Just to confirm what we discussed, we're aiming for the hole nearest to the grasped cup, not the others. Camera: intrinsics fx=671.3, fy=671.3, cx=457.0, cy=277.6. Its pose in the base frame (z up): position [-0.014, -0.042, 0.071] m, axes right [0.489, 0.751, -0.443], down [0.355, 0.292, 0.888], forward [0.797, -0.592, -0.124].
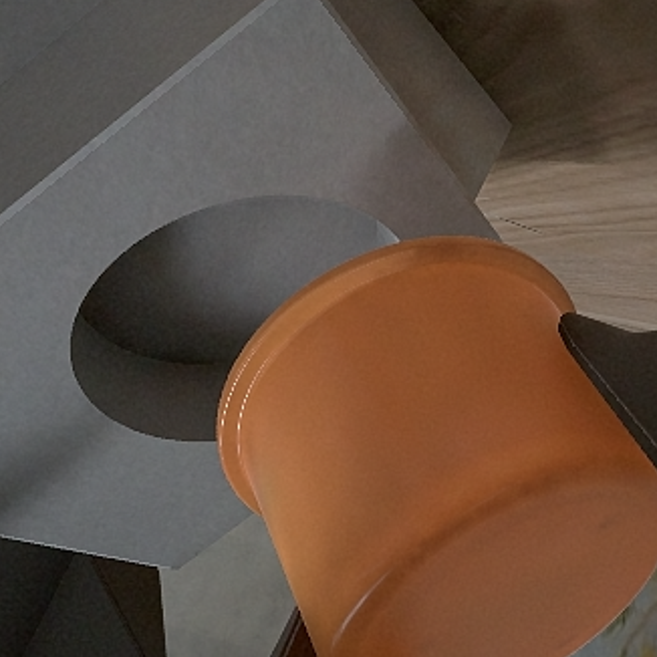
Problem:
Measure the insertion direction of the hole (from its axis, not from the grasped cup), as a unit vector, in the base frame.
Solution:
[0.07, -0.88, -0.46]
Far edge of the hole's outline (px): [306, 418]

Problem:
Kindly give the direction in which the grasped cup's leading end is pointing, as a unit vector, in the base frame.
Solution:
[0.22, -0.89, -0.39]
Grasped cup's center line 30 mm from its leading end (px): [489, 547]

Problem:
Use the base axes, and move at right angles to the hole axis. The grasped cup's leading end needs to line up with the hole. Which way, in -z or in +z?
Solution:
+z

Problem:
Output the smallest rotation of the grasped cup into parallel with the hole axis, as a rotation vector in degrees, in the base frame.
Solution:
[4, 4, -8]
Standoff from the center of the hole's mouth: 31.4 mm
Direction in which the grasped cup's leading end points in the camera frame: [-0.39, -0.53, 0.75]
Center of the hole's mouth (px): [261, 333]
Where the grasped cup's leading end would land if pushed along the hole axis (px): [351, 277]

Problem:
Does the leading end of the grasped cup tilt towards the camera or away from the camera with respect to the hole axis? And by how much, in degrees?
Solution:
Away, 10°

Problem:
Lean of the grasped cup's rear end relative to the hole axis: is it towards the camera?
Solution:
Yes

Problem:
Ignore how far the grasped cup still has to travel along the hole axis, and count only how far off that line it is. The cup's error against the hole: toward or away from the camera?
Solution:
Toward

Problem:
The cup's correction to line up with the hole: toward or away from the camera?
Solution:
Away

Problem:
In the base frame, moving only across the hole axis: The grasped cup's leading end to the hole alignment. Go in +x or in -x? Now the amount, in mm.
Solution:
-x, 5.2 mm
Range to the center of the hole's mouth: 13.7 cm
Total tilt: 10°
